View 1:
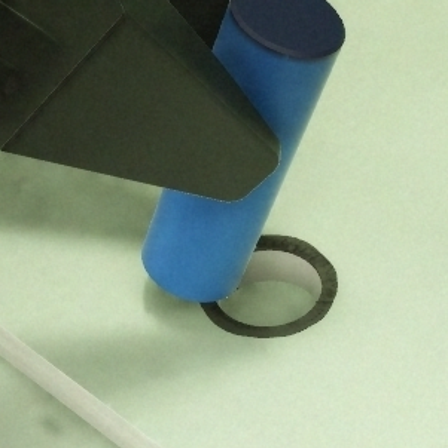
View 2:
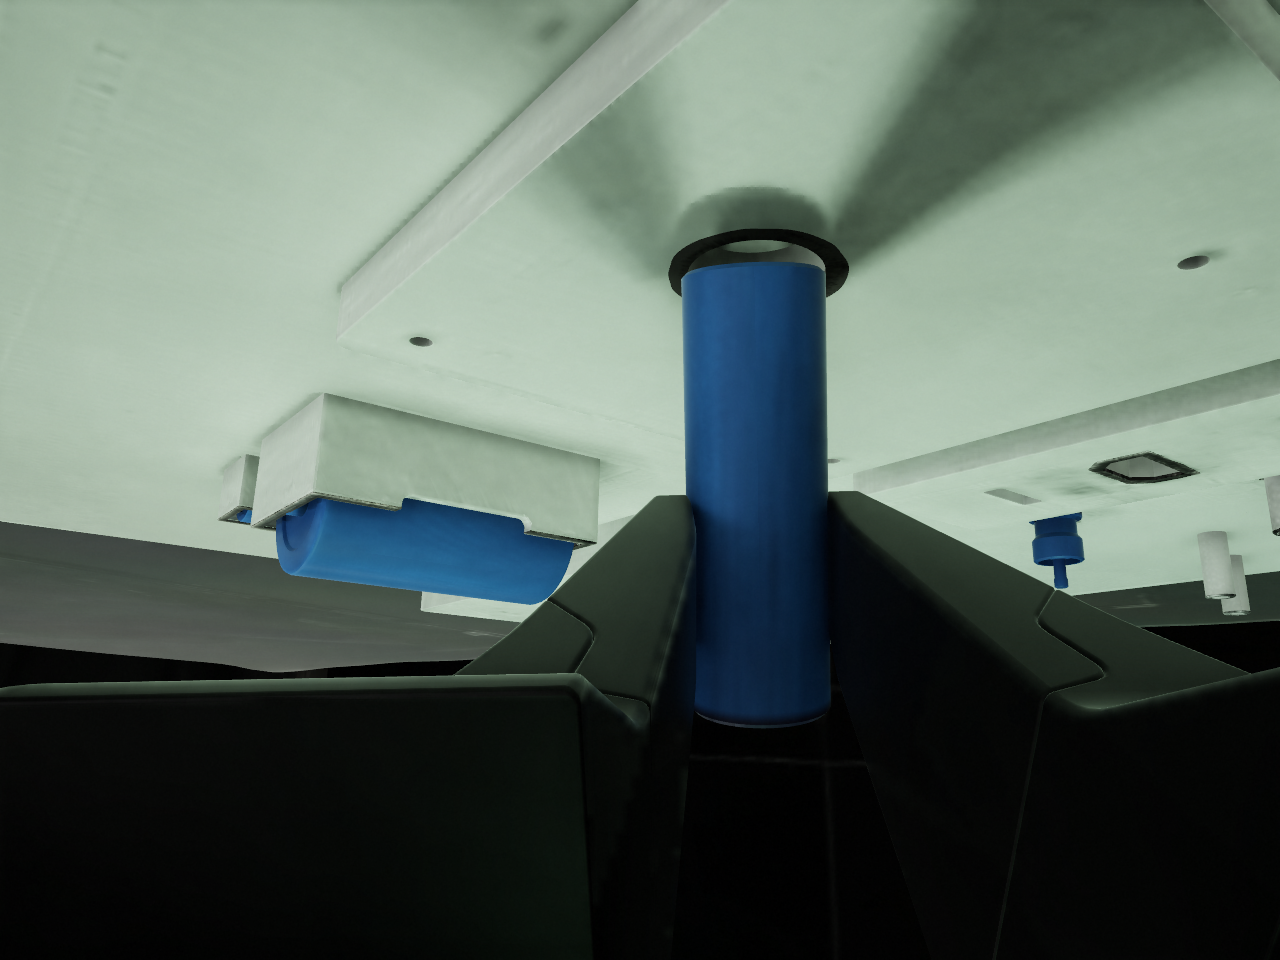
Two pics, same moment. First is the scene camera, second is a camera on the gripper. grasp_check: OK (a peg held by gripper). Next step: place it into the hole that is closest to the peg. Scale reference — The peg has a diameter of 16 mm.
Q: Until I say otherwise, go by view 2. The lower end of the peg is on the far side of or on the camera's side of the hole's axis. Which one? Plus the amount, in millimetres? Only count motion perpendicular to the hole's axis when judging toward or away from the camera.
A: 11.6 mm to the camera's side
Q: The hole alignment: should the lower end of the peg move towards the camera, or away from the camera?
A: Away
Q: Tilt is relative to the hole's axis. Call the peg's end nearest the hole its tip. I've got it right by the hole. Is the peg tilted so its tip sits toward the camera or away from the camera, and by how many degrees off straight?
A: Tip toward the camera, 20°
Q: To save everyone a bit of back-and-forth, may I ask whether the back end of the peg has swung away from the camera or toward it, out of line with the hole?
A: Away
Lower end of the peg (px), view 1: (190,265)
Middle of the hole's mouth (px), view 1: (267,285)
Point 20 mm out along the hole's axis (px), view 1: (261,193)
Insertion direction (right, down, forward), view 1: [0.02, 0.65, 0.76]
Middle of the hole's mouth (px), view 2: (755,275)
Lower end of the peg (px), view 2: (752,272)
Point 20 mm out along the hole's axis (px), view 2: (757,427)
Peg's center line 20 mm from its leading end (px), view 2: (755,451)
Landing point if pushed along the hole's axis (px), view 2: (752,226)
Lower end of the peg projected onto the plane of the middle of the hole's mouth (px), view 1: (193,290)
